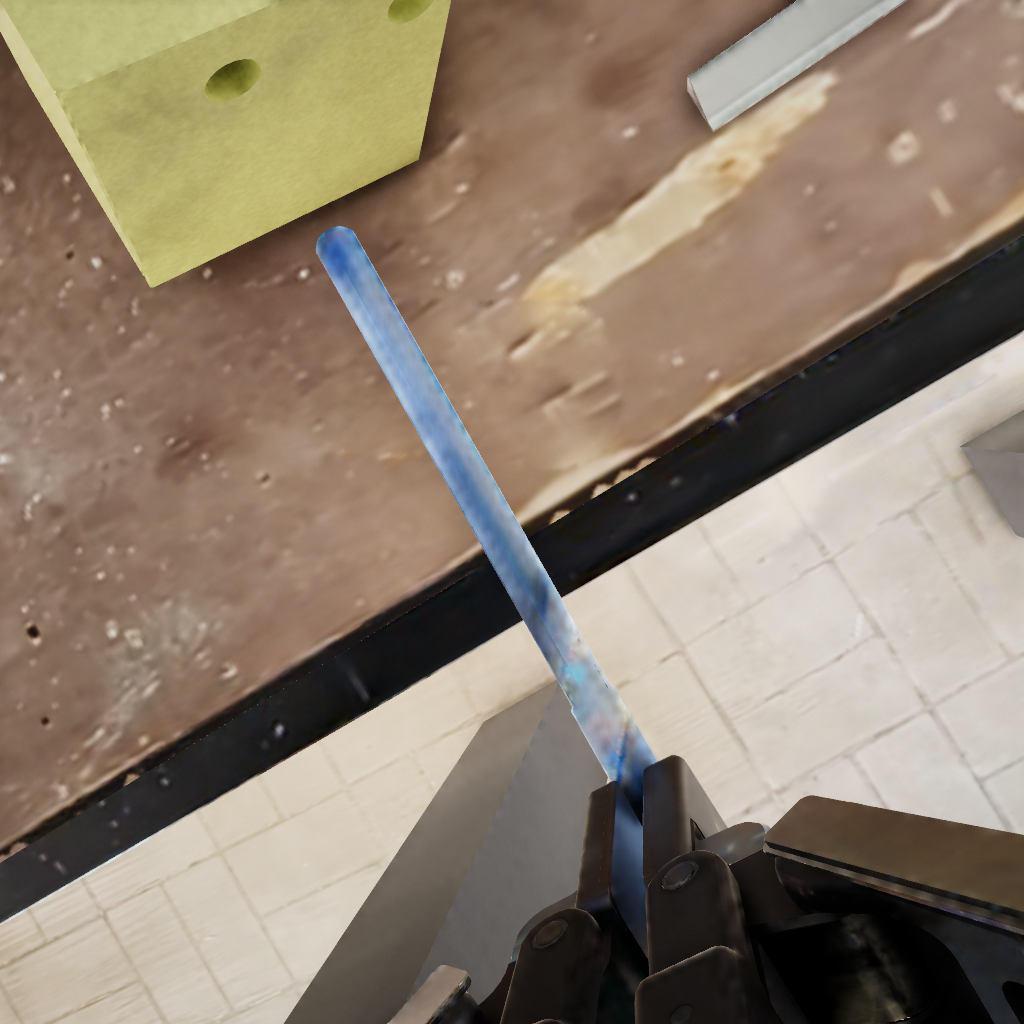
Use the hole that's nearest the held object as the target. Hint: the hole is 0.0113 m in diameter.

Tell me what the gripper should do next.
Tilt the held object's tail end 3.2 degrees away from the camera, pivoting on its leading end. Move the held object 3.5 mm towards the camera. Then slide it straight in.
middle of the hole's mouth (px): (233, 80)
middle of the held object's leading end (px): (331, 235)
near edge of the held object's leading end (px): (326, 227)
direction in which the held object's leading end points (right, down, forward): [-0.49, -0.87, 0.06]

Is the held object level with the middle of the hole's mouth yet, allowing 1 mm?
no
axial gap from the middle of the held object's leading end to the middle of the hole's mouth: 32.2 mm
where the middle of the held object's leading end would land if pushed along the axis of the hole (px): (242, 87)
